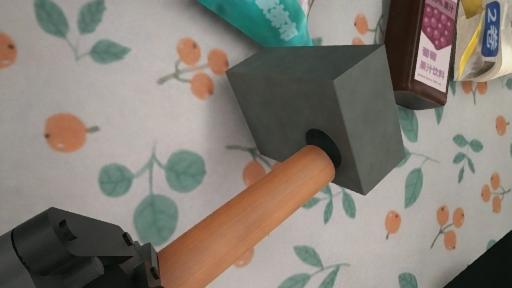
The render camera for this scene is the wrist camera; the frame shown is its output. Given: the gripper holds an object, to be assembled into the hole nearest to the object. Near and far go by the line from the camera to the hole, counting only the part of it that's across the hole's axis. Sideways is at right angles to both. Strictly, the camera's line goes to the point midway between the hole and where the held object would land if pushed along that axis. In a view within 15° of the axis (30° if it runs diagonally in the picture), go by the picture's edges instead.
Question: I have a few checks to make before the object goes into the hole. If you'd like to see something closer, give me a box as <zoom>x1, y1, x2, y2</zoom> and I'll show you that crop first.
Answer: <zoom>190, 90, 370, 270</zoom>
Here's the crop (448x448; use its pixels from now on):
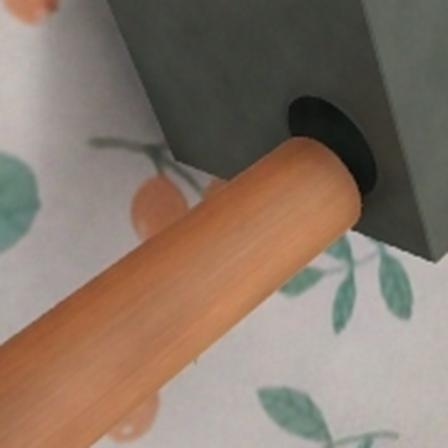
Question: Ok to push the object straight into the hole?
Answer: Not yet. Shift the object 5 mm up in the image and 9 mm closer to the camera. Then push it straight in.
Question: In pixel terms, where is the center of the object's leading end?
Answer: [322, 180]
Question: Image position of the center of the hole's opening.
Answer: [331, 146]
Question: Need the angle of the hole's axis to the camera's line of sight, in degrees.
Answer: 59
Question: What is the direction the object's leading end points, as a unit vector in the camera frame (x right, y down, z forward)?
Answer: [0.76, -0.50, 0.42]
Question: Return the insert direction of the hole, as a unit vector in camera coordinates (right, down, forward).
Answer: [0.75, -0.54, 0.39]
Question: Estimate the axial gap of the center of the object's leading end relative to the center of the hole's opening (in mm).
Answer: 3
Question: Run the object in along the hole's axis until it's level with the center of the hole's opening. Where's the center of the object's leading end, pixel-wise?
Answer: [330, 174]
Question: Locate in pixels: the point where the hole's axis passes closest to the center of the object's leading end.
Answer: [323, 153]
